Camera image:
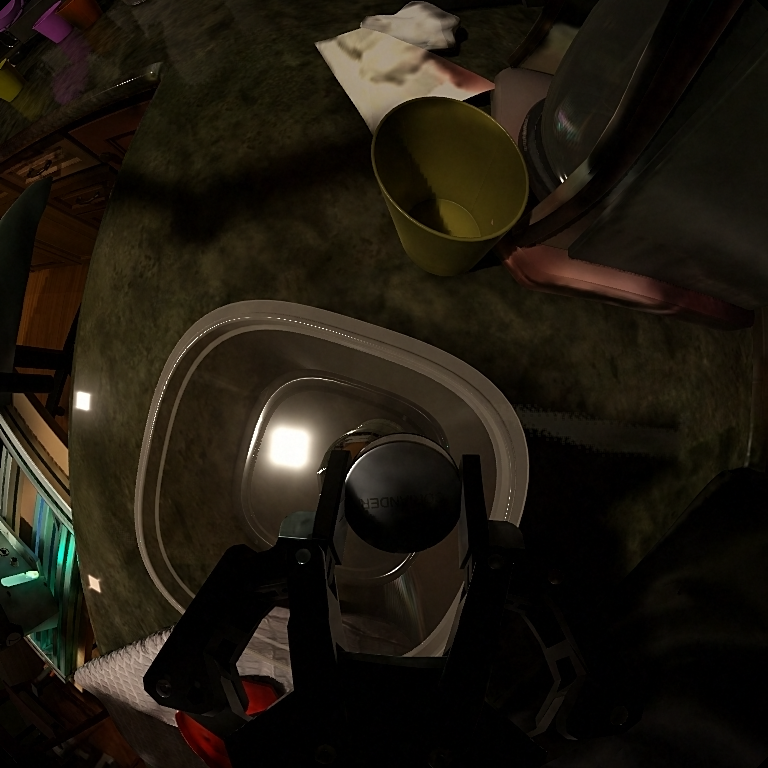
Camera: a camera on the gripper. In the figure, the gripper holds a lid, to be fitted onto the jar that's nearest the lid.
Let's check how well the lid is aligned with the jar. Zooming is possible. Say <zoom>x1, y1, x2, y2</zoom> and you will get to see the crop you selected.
<zoom>270, 320, 590, 640</zoom>
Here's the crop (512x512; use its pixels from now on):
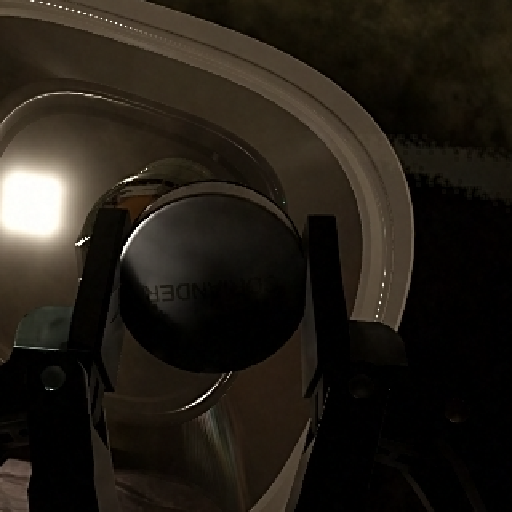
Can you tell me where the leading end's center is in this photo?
x=213, y=269
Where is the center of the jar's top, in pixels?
x=145, y=259
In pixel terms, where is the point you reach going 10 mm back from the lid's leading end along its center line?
x=211, y=282
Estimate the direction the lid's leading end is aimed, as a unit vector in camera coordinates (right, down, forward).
[0.09, -0.03, 1.00]
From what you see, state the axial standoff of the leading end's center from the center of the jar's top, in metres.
0.0081 m
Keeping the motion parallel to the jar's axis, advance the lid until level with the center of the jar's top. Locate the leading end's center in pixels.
x=214, y=261
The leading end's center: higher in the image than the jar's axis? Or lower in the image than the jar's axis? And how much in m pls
0.0000 m
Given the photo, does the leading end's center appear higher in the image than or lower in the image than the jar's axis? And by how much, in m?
0.0000 m
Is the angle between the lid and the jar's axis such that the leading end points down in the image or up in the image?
up
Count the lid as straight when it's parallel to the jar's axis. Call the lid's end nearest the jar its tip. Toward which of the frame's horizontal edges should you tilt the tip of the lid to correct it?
Toward the bottom edge
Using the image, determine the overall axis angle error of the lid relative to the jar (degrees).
3.1°
